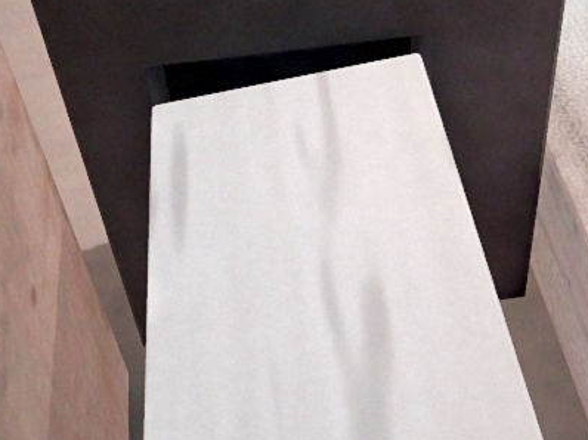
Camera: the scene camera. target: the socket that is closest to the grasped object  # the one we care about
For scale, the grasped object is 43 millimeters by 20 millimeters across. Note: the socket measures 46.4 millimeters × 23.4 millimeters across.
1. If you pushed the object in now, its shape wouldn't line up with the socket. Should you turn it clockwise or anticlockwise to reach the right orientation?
Turn it clockwise.
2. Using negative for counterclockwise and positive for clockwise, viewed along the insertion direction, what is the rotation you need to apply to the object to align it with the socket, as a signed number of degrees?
+6°
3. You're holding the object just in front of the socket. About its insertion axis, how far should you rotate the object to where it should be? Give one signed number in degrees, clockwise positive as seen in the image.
+6°
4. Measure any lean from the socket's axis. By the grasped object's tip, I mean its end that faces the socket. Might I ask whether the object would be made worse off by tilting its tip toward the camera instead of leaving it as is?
Yes
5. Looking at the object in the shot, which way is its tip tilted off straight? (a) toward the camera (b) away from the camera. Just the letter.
a
